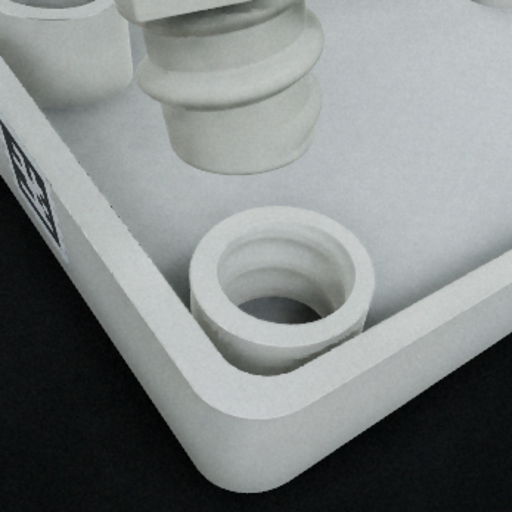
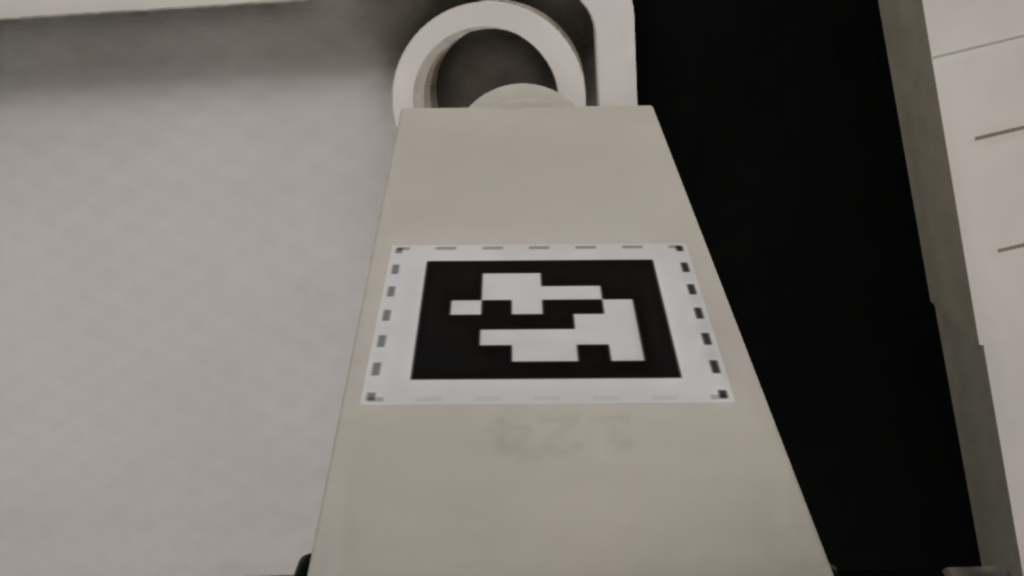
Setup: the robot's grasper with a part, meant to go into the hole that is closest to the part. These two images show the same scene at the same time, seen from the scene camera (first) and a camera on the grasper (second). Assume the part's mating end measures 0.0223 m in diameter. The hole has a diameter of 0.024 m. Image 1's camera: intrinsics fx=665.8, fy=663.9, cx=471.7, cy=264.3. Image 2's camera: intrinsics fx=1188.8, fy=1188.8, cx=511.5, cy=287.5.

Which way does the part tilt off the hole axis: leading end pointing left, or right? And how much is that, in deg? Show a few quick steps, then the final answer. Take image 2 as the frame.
Leading end at (522, 148)
50 mm back along its center line: (534, 314)
If it were straight, that would be at (500, 213)
The difference has a component of 33.1 px right
At about 9.57 px/mm, that's 33.1 / 9.57 = 3.5 mm
Its tail end leans asin(3.5 / 50) = 4° that way, so its leading end points left
Answer: left, 4°
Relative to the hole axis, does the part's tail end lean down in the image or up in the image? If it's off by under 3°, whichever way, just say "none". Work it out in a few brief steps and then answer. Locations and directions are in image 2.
Leading end at (522, 148)
50 mm back along its center line: (534, 314)
If it were straight, that would be at (500, 213)
The difference has a component of 104.2 px down in the image
At about 9.33 px/mm, that's 104.2 / 9.33 = 11.2 mm
Its tail end leans asin(11.2 / 50) = 13° that way, so its leading end points up in the image
Answer: down
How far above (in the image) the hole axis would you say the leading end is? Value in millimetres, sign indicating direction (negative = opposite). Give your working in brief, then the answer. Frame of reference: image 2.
Leading end at (522, 148), hole at (485, 101)
Gap along the axis ≈ 30.5 mm
Pushed straight in, it lands at (530, 124)
Its miss has a component of 23.6 px down in the image
Scale that way ≈ 5.98 px/mm
Offset = 23.6 / 5.98 = 3.9 mm
Answer: -3.9
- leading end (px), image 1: (245, 139)
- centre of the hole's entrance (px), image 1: (288, 269)
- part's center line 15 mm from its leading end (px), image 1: (229, 41)
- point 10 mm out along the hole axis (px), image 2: (481, 106)
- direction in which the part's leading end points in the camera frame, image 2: [-0.02, -0.46, 0.89]
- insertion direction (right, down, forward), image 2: [0.05, -0.25, 0.97]
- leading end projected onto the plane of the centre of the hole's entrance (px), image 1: (239, 268)
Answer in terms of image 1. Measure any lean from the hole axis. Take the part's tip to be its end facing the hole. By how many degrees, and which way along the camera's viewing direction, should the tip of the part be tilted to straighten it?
9° away from the camera
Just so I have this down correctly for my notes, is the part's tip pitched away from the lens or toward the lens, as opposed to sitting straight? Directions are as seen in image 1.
Toward
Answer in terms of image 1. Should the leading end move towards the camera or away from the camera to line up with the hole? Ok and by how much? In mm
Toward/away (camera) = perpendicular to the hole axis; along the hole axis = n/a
away, 0.6 mm
